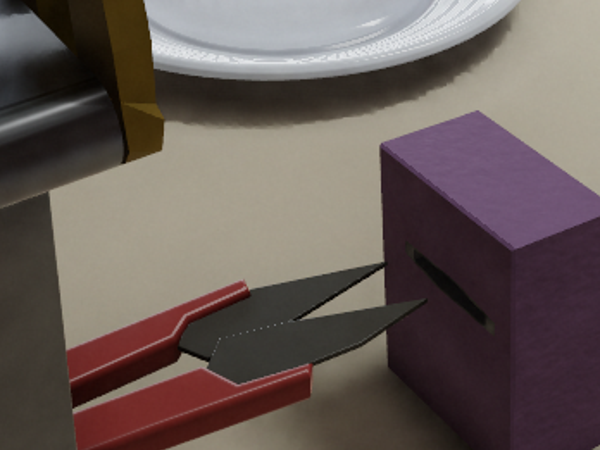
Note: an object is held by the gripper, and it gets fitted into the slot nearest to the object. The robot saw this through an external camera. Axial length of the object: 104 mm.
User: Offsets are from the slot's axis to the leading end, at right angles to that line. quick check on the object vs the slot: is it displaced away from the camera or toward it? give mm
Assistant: toward the camera, 3.4 mm
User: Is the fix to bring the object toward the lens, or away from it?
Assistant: Away from the lens, 3.4 mm.
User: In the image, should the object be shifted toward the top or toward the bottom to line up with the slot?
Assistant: Toward the bottom
